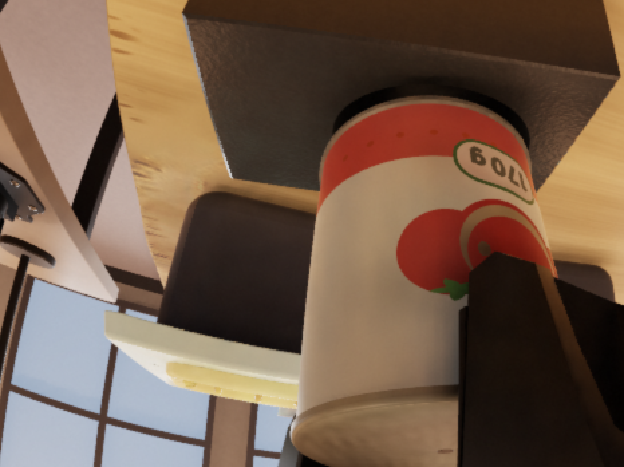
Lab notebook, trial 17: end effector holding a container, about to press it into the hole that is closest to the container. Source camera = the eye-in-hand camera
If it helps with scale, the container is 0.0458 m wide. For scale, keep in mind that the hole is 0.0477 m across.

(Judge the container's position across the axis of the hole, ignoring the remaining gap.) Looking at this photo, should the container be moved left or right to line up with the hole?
It should be moved right.
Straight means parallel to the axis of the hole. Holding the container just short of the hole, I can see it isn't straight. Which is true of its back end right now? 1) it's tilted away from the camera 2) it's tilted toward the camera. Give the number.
2
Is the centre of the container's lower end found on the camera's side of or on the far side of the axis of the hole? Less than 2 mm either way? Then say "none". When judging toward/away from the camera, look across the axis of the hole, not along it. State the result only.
camera's side
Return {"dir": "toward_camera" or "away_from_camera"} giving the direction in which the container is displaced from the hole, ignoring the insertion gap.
{"dir": "toward_camera"}
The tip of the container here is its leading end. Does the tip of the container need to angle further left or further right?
Further right
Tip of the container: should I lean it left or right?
Right.
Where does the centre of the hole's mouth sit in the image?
(430, 145)
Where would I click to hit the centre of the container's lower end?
(425, 178)
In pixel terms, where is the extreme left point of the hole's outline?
(333, 139)
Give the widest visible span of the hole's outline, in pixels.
198 px
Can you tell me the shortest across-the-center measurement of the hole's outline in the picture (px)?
105 px
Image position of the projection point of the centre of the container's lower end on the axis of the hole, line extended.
(428, 193)
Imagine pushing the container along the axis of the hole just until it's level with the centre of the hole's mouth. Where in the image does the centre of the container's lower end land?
(428, 128)
